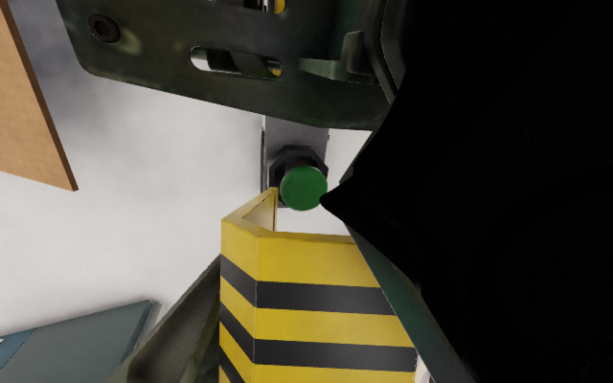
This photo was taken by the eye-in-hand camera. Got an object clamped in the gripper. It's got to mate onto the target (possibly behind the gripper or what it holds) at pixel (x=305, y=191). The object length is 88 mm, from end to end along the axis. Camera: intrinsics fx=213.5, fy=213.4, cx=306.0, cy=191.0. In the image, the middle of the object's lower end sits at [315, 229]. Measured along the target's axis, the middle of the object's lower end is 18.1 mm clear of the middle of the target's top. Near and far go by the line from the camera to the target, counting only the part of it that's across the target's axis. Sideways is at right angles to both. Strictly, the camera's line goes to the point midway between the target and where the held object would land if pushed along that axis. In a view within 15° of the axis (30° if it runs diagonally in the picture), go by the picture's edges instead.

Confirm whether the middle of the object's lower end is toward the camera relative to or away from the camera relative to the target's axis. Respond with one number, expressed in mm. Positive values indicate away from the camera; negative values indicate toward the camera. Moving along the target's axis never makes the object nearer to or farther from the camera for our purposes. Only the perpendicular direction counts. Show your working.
Leading end at [315, 229], target at [305, 191]
Gap along the axis ≈ 18.1 mm
Pushed straight on, it lands at [308, 214]
Its miss has a component of 22.1 px away from the camera
Scale that way ≈ 1.25 px/mm
Offset = 22.1 / 1.25 = 17.7 mm
Final answer: 17.7

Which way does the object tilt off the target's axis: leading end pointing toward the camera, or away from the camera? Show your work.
If it were straight, the object would be seen about 40° from end-on
It's seen about 18° from end-on
Its rear end leans 40 - 18 = 22° toward the camera, so its leading end points away from the camera
Final answer: away

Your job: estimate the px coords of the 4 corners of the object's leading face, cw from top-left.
[270, 187], [366, 192], [359, 270], [266, 265]

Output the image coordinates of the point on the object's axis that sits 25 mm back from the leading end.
[318, 244]

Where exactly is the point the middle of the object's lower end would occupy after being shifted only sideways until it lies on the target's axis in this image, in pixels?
[312, 204]
